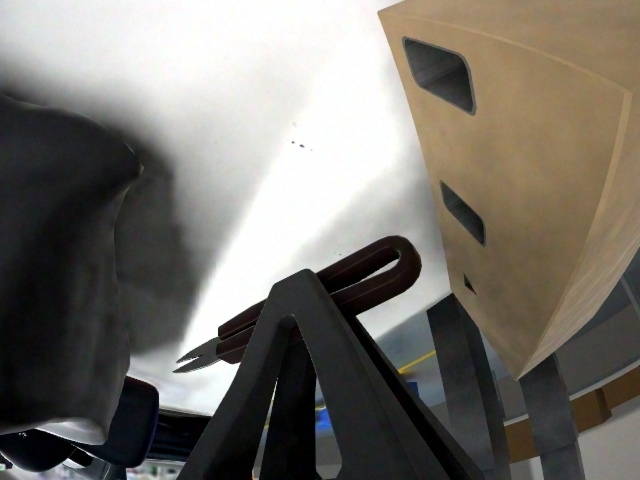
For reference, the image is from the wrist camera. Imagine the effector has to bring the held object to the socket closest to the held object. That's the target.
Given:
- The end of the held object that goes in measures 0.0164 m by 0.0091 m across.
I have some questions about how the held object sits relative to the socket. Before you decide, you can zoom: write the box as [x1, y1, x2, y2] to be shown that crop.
[310, 100, 580, 370]
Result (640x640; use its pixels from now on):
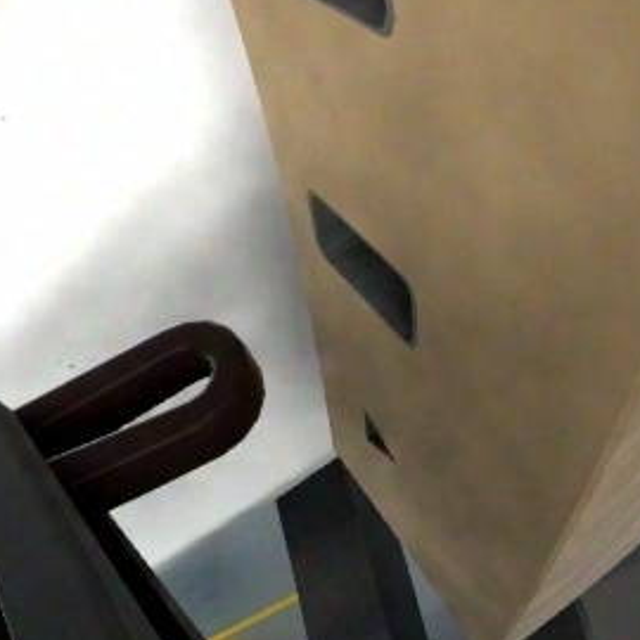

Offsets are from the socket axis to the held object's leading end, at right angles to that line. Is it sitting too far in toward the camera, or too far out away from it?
Too far out away from it

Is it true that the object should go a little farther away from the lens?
No

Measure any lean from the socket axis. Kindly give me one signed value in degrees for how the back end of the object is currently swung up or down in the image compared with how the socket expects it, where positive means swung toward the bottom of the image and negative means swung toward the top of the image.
-3°

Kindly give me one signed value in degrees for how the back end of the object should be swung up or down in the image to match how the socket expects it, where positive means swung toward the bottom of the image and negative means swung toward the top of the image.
+3°

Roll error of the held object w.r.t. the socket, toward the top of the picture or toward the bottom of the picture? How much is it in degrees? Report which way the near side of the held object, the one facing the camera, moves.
Up, 7°

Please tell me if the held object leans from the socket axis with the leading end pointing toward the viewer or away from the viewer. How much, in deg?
Toward, 14°

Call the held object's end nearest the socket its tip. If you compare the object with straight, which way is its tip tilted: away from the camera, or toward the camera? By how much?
Toward the camera, 14 degrees

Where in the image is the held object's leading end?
(253, 357)

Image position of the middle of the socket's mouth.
(361, 267)

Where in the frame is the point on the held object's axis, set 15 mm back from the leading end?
(142, 416)

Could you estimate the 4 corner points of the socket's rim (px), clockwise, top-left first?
(308, 189), (411, 286), (412, 349), (320, 253)

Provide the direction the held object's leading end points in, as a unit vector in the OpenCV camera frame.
[0.82, -0.47, -0.32]

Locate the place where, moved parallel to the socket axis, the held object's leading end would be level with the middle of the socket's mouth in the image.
(360, 289)
